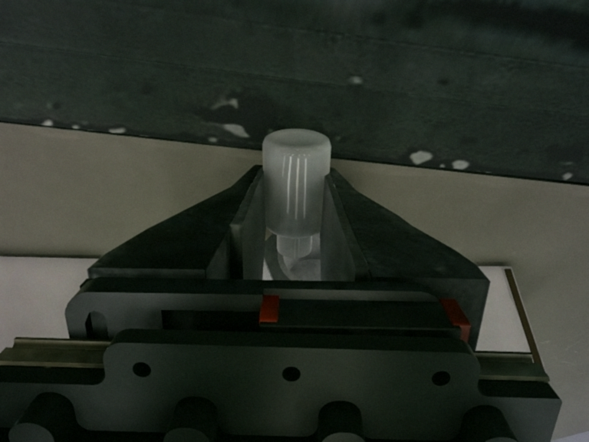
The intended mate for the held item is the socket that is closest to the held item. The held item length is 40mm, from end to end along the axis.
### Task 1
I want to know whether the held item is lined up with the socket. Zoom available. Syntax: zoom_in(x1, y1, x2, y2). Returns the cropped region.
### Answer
zoom_in(180, 130, 430, 380)
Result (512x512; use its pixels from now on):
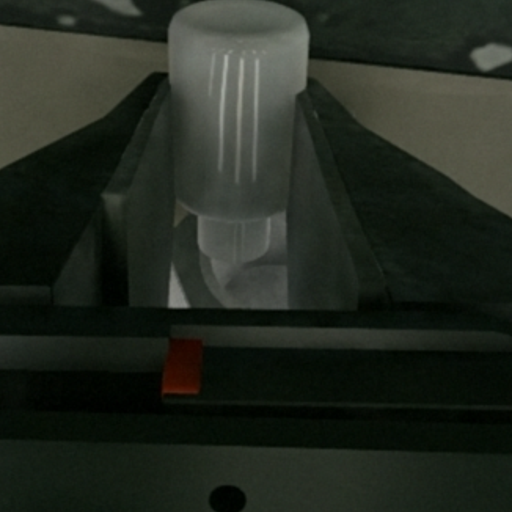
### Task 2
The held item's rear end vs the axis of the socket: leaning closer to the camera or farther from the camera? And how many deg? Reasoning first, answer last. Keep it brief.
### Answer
Leading end at (233, 243)
30 mm back along its center line: (238, 79)
If it were straight, that would be at (234, 134)
The difference has a component of 68.4 px farther from the camera
At about 5.26 px/mm, that's 68.4 / 5.26 = 13.0 mm
Its rear end leans asin(13.0 / 30) = 26° that way, so its leading end points closer to the camera
=> 26° farther
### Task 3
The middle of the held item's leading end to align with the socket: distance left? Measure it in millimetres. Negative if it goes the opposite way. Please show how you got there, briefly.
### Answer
Leading end at (233, 243), socket at (279, 255)
Gap along the axis ≈ 7.0 mm
Pushed straight in, it lands at (233, 263)
Its miss has a component of 45.9 px left
Scale that way ≈ 5.69 px/mm
Offset = 45.9 / 5.69 = 8.1 mm
=> -8.1
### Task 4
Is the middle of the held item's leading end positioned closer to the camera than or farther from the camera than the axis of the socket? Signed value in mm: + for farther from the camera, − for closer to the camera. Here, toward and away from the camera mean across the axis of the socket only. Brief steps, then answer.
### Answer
Leading end at (233, 243), socket at (279, 255)
Gap along the axis ≈ 7.0 mm
Pushed straight in, it lands at (233, 263)
Its miss has a component of 10.6 px closer to the camera
Scale that way ≈ 4.94 px/mm
Offset = 10.6 / 4.94 = 2.1 mm
=> -2.1
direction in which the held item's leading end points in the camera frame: [-0.02, 0.87, 0.50]
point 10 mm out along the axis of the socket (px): (282, 225)
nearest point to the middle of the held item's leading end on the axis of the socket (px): (281, 234)
